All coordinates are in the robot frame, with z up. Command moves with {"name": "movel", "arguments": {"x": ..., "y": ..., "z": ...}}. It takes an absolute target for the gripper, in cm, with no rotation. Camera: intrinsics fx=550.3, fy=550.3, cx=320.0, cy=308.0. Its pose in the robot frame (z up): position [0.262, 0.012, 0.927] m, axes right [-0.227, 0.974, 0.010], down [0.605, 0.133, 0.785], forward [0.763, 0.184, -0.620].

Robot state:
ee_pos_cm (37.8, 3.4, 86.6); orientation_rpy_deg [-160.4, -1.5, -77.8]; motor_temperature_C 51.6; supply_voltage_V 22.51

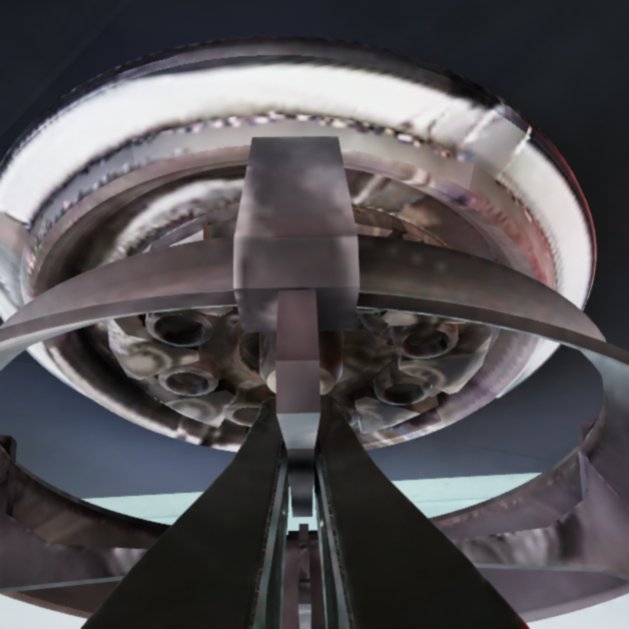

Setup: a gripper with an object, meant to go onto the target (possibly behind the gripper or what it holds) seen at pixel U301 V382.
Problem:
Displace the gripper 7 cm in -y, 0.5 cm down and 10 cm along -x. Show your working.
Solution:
Now at (37.8, 3.4, 86.6)
Move by (-10.0, -7.0, -0.5)
x: 37.8 - 10.0 = 27.8
y: 3.4 - 7.0 = -3.6
z: 86.6 - 0.5 = 86.1
So: {"name": "movel", "arguments": {"x": 27.8, "y": -3.6, "z": 86.1}}

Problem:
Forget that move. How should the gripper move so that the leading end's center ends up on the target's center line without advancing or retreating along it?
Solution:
{"name": "movel", "arguments": {"x": 37.7, "y": 3.3, "z": 86.6}}

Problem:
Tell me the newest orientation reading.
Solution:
[-160.4, -1.5, -77.8]
